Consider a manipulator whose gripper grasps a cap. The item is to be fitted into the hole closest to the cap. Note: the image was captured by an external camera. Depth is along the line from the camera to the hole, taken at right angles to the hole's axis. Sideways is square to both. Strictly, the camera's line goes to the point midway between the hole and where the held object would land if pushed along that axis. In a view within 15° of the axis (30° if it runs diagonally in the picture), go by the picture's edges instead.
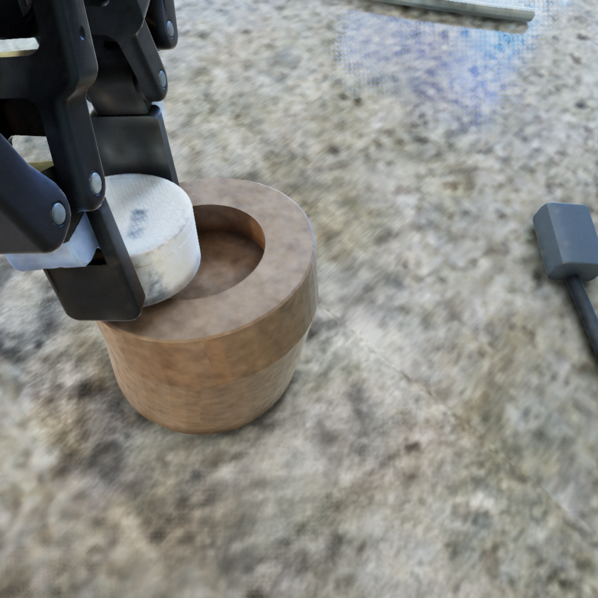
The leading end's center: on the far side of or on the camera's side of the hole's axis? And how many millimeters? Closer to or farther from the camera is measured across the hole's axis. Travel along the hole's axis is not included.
0 mm
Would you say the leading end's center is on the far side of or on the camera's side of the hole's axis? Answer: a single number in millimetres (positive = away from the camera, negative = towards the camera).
0
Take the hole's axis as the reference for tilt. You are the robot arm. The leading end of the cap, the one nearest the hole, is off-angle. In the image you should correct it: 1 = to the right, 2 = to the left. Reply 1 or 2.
1
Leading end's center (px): x=133, y=261
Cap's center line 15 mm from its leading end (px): x=124, y=222
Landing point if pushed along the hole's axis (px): x=135, y=267
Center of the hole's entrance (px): x=197, y=248
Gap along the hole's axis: 3 mm
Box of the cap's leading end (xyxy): [64, 219, 200, 310]
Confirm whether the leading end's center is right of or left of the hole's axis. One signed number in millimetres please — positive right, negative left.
-20
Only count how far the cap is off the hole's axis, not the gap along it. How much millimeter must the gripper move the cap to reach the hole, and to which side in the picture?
20 mm to the right
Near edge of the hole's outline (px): x=215, y=294
